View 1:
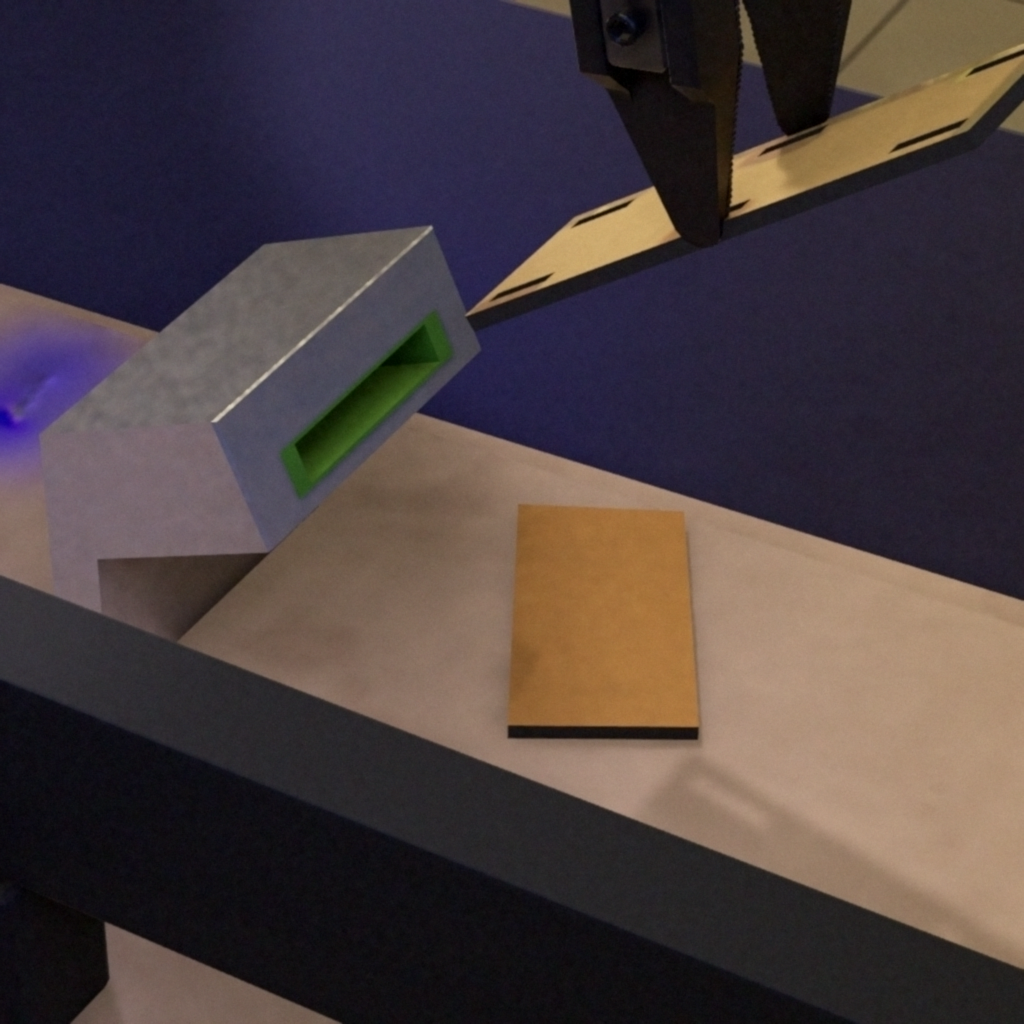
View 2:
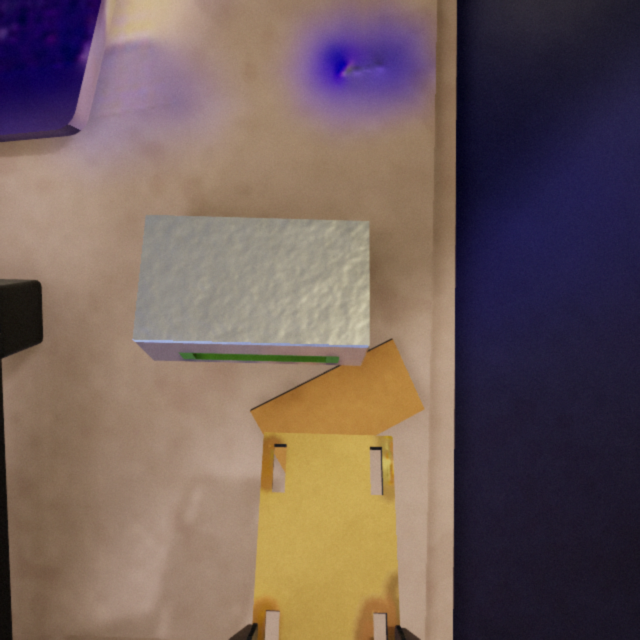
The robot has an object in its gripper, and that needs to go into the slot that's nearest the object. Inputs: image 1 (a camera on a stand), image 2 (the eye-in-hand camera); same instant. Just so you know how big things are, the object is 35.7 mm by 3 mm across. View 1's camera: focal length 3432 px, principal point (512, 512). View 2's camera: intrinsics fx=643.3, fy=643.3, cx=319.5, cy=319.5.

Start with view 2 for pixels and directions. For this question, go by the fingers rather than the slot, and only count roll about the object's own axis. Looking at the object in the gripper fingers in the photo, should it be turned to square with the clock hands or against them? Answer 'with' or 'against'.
against
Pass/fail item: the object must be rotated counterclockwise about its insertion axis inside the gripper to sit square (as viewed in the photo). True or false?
True
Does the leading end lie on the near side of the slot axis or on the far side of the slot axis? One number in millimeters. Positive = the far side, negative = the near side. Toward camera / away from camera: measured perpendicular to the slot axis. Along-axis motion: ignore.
-11
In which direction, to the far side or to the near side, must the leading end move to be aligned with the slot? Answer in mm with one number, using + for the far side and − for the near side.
11
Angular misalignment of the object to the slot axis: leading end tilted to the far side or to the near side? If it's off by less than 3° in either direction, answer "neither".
Far side
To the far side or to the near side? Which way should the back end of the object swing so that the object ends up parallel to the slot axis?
Far side
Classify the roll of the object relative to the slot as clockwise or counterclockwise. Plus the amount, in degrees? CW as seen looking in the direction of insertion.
0.9° clockwise
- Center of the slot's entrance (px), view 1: (369, 401)
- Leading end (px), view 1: (525, 273)
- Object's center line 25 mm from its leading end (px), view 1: (634, 232)
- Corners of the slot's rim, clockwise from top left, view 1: (294, 444), (424, 323), (439, 361), (311, 483)
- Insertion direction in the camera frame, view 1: [-0.79, 0.04, 0.61]
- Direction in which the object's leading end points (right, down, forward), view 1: [-0.70, 0.22, 0.68]
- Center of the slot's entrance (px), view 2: (260, 357)
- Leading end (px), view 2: (328, 435)
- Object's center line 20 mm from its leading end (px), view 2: (327, 508)
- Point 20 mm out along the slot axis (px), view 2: (256, 423)
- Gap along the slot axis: 24 mm
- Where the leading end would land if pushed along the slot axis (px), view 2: (329, 351)
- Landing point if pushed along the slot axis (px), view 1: (411, 284)
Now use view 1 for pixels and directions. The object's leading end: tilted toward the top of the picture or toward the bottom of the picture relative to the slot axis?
Down
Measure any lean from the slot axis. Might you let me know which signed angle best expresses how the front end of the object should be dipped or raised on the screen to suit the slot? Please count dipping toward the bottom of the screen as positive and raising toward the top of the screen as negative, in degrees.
-11.0°
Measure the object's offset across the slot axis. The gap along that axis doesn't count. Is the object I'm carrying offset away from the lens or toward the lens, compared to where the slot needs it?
It's offset away from the lens.
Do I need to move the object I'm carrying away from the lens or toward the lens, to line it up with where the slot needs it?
I need to move it toward the lens.
